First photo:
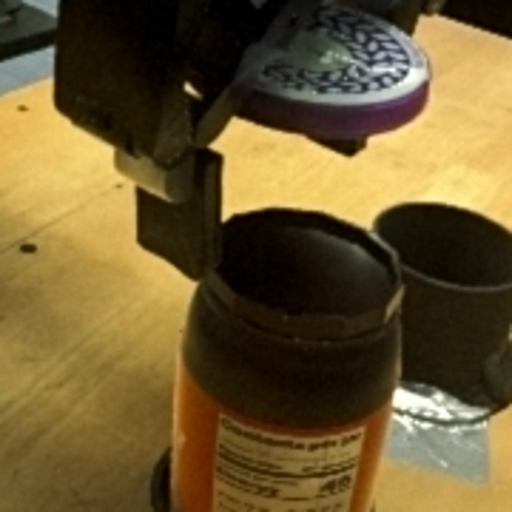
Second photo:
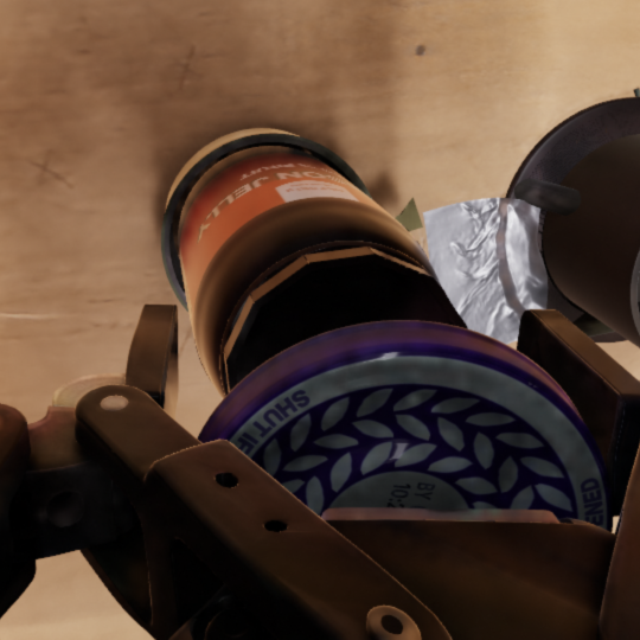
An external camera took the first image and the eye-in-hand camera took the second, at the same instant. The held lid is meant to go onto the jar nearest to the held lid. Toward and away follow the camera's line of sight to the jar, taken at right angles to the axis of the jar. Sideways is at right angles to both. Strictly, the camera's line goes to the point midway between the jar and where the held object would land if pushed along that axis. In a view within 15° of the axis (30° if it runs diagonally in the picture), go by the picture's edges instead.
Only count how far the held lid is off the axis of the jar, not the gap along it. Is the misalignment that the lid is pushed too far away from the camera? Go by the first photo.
No

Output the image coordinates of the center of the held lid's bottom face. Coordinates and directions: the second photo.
(387, 508)

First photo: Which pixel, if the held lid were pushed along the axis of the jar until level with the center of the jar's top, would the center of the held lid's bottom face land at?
(271, 264)

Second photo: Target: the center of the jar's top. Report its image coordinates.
(351, 374)

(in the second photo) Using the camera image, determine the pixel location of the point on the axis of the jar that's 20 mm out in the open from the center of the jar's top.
(375, 415)

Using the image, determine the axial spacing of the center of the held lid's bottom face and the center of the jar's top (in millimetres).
59.8

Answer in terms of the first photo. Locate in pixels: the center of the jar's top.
(306, 257)

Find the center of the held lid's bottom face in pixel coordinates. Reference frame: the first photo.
(303, 70)

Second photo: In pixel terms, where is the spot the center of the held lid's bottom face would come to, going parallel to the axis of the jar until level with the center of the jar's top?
(309, 354)

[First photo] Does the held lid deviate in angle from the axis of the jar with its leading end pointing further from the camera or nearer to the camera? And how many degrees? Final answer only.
6° further

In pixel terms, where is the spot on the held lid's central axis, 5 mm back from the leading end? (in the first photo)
(306, 53)
